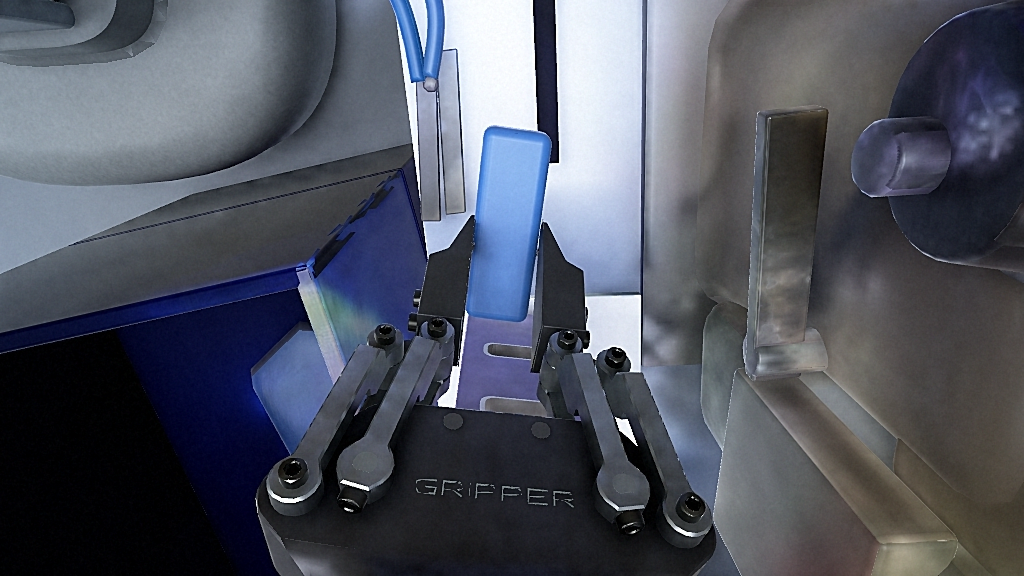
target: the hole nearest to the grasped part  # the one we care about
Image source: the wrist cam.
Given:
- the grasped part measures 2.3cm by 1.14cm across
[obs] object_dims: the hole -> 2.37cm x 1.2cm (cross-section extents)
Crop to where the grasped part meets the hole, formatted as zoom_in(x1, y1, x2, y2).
zoom_in(250, 120, 660, 530)
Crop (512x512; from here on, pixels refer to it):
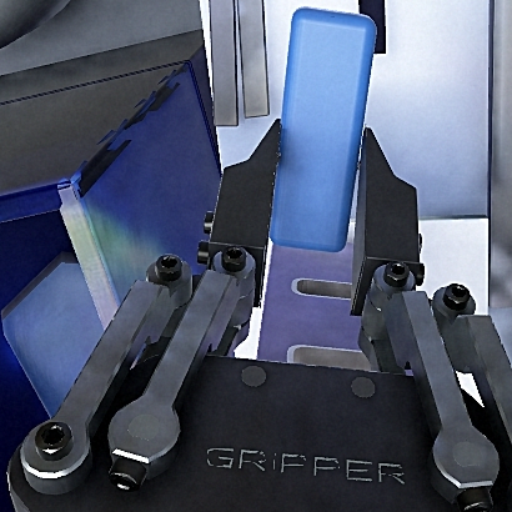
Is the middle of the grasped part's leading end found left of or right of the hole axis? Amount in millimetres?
left, 11.9 mm
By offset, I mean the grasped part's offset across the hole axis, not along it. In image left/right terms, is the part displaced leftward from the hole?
Yes
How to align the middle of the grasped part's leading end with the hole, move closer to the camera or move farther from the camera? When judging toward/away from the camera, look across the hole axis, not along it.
closer
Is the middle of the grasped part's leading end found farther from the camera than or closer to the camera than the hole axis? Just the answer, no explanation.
farther
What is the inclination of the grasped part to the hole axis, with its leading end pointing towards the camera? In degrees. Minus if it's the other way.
1
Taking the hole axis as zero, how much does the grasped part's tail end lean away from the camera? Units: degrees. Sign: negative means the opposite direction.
1
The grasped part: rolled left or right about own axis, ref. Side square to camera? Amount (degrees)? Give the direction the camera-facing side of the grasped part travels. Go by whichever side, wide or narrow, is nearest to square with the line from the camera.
right, 3°
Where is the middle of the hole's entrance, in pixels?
[332, 359]
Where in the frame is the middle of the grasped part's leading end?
[306, 246]
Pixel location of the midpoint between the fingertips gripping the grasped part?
[320, 127]
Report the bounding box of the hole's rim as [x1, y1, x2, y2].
[292, 347, 372, 373]
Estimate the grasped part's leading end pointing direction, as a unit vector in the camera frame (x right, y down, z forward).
[-0.13, 0.94, 0.33]
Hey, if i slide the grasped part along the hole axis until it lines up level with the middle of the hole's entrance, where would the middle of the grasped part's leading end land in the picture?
[295, 340]
